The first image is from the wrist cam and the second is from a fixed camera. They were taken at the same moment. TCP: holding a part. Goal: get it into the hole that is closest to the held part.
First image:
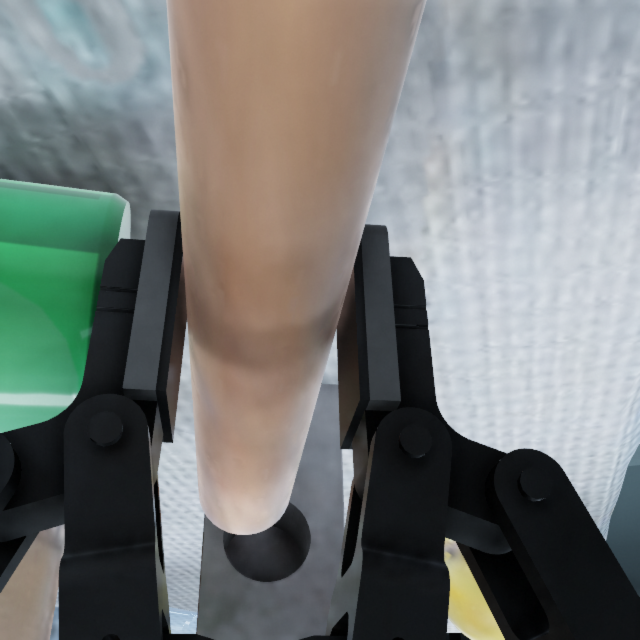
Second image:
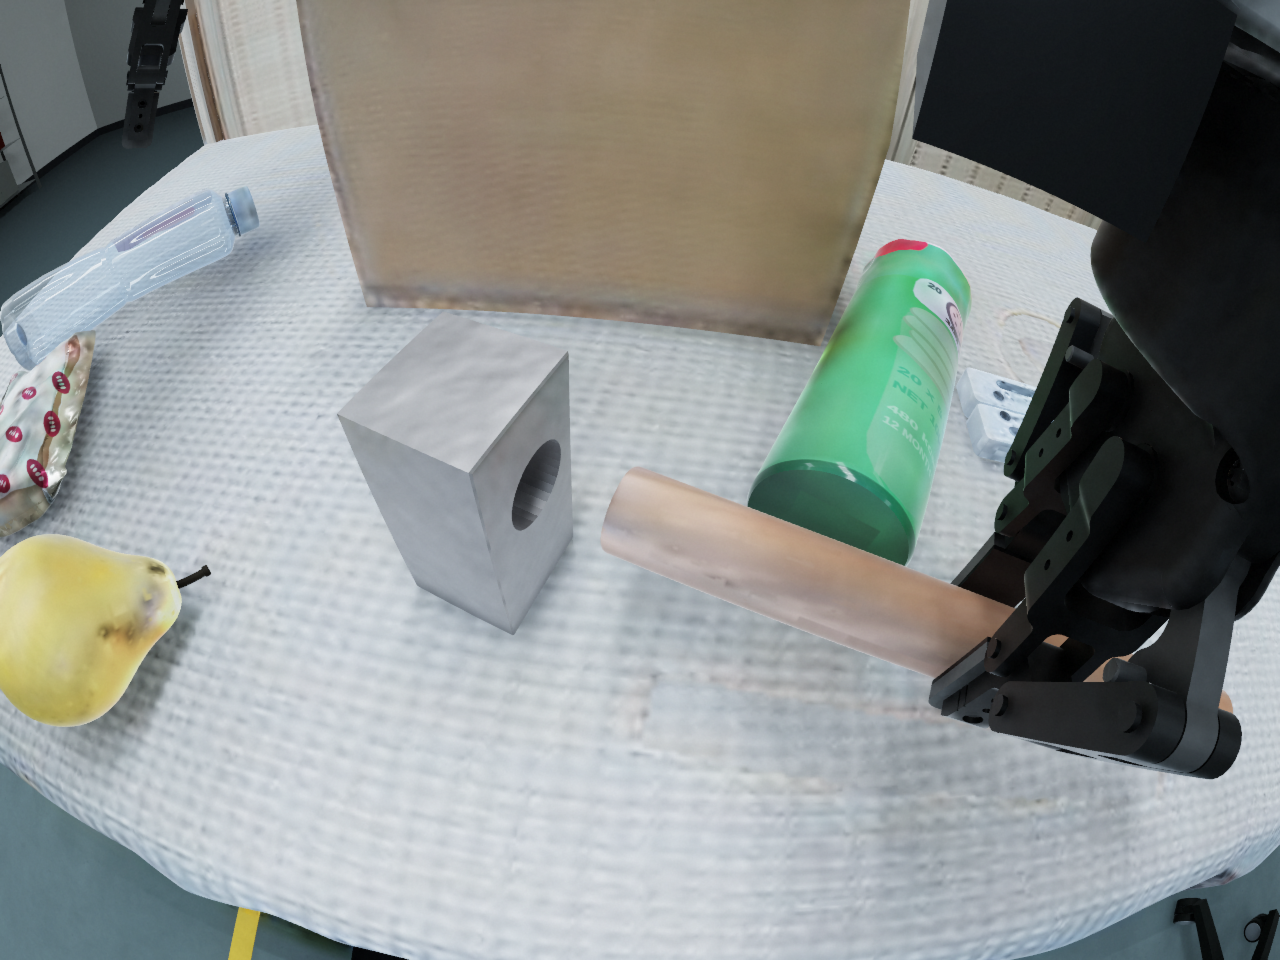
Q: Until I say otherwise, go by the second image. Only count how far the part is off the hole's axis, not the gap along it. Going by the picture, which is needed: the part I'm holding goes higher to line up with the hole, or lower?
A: lower
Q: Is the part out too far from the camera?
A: Yes
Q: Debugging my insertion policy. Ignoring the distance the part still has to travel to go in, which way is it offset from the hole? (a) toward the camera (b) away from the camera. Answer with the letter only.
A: b
